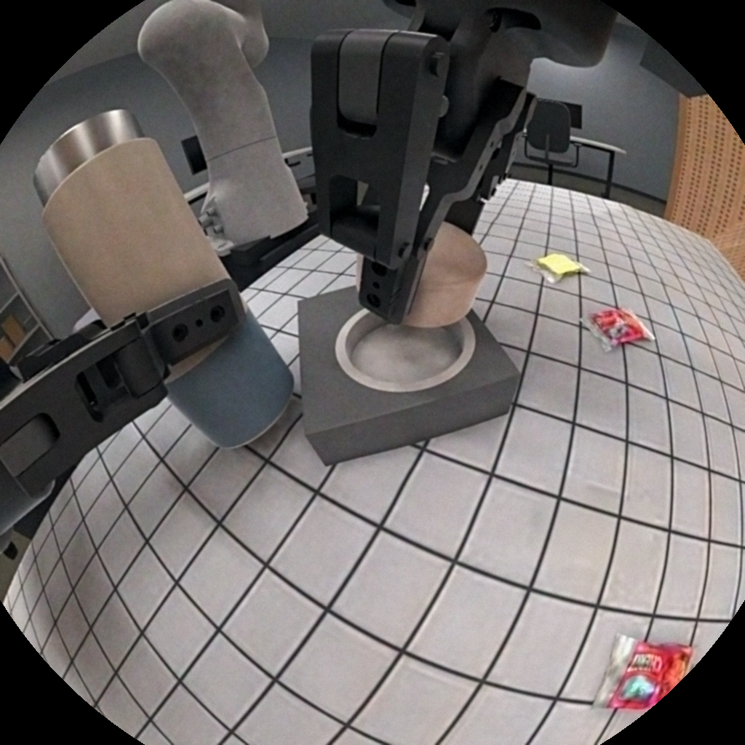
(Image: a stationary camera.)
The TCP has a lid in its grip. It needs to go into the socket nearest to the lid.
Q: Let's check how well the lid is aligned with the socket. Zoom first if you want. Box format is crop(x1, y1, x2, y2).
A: crop(290, 190, 550, 450)
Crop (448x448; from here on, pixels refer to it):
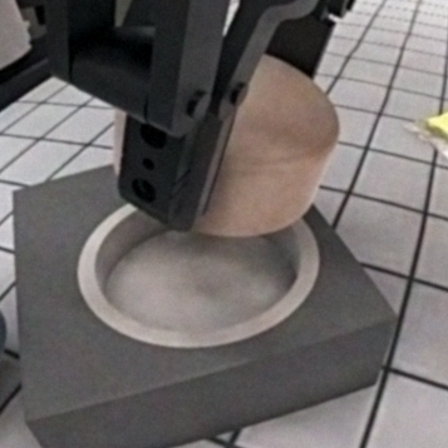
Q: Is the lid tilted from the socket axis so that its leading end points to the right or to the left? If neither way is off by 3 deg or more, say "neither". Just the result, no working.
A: left
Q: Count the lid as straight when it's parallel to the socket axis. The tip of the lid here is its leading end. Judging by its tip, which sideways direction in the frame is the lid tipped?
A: Left
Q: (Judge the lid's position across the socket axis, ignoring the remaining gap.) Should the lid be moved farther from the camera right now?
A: No
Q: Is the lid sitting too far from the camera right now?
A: Yes
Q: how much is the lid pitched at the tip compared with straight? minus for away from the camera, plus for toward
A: -8.9°
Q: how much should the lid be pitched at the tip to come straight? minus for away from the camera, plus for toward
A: +8.9°
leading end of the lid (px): (216,161)
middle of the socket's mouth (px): (197,251)
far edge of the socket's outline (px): (193,192)
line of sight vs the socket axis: 49.1 deg
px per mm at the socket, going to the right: 3.1
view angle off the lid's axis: 51.6 deg
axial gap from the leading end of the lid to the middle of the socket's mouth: 0.0246 m
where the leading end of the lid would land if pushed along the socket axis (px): (221,223)
